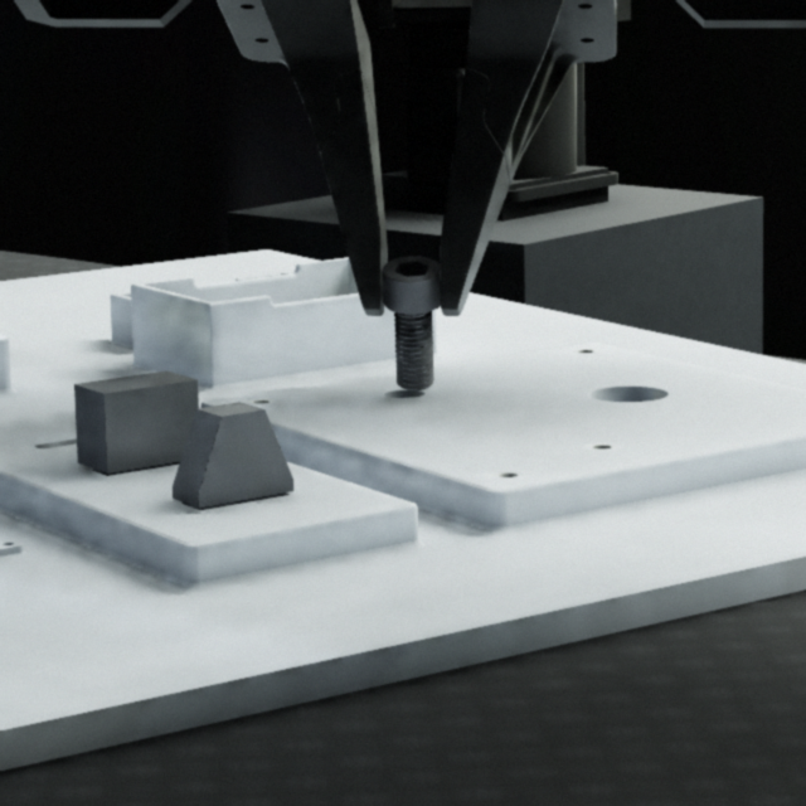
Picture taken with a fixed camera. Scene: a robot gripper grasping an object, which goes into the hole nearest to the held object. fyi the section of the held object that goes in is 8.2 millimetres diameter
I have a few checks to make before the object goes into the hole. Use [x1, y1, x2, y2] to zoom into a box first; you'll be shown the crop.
[320, 230, 510, 420]
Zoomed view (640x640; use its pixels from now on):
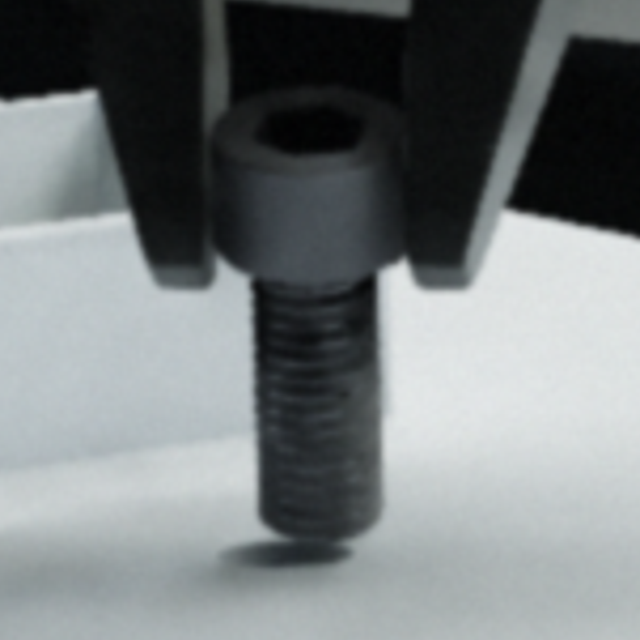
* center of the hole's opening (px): [283, 552]
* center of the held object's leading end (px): [321, 515]
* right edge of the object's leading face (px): [385, 513]
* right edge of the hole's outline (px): [352, 551]
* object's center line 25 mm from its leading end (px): [310, 171]
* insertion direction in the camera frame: [0.02, 0.98, 0.20]
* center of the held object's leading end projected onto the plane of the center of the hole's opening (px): [322, 560]
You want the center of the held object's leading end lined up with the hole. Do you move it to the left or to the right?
left
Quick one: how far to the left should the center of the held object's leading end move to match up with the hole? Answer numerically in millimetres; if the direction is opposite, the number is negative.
2.5
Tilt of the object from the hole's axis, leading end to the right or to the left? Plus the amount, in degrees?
right, 1°
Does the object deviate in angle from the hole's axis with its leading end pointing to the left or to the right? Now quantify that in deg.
right, 1°
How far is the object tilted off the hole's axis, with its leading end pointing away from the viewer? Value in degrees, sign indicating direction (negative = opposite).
18
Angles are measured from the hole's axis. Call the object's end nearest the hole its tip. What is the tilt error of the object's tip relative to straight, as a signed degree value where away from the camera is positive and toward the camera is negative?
+18°
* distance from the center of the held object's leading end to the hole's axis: 3.6 mm
